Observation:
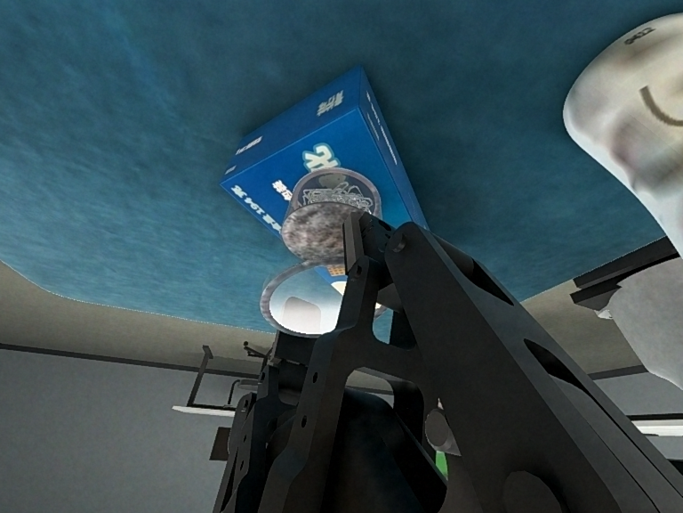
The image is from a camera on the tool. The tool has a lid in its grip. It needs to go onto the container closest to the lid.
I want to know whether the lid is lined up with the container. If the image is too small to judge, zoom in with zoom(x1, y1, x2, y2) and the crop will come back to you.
zoom(240, 180, 450, 390)
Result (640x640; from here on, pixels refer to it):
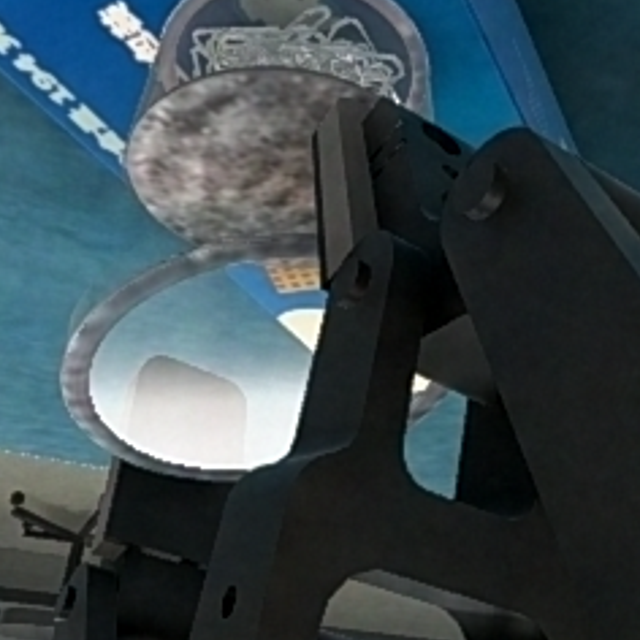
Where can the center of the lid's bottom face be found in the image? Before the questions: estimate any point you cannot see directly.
(267, 348)
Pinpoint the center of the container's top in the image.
(281, 185)
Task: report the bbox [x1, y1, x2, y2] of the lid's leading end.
[65, 205, 456, 449]
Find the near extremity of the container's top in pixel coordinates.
(293, 67)
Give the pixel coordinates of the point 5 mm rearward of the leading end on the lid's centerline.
(271, 374)
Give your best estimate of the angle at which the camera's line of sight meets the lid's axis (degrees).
53
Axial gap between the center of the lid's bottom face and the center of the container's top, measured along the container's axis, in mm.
35 mm
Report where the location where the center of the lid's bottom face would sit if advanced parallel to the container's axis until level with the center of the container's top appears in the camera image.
(286, 172)
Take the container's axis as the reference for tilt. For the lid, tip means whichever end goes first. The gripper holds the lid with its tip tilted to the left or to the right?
The tip is tilted to the left.
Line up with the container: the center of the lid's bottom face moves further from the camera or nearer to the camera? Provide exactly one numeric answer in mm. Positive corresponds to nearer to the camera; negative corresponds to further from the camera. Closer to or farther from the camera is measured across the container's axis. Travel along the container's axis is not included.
-4
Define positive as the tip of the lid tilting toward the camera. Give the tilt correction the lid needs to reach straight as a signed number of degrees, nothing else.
11
